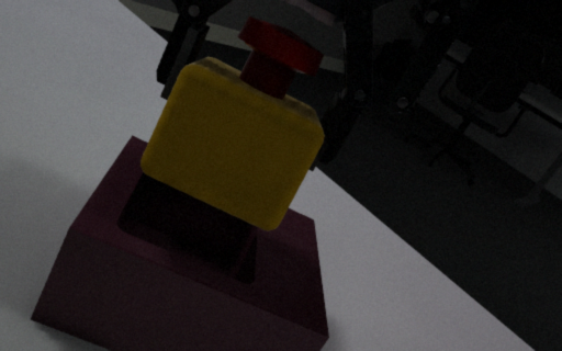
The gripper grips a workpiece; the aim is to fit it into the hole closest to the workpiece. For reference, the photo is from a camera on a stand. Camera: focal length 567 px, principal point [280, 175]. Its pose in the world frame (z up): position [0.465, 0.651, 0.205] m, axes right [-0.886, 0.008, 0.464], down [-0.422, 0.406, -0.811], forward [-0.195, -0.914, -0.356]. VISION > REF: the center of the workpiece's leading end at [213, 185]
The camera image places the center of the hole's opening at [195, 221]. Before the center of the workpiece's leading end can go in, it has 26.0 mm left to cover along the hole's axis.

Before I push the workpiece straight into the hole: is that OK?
No. Swing the workpiece's tail end 8° to the near side, pivoting on its leading end. Twist it 5° counterclockwise, as seen from its tail end. Move the workpiece 4.5 mm to the far side. Then guide it straight in.

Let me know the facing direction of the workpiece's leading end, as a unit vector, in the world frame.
[-0.01, 0.14, -0.99]

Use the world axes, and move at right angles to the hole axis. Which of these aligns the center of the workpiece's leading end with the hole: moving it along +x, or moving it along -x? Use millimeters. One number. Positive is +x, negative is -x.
-0.9

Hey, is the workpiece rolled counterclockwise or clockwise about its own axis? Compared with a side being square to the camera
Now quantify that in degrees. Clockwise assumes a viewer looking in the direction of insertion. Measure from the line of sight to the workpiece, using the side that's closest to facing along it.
1° counterclockwise
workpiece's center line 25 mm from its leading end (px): [234, 142]
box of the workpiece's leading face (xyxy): [138, 144, 272, 235]
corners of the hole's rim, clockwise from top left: [146, 166], [258, 217], [254, 287], [113, 227]
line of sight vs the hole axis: 61°
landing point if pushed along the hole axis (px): [192, 224]
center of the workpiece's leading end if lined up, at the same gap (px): [216, 182]
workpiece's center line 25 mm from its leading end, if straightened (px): [235, 144]
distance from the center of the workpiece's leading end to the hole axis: 4.5 mm
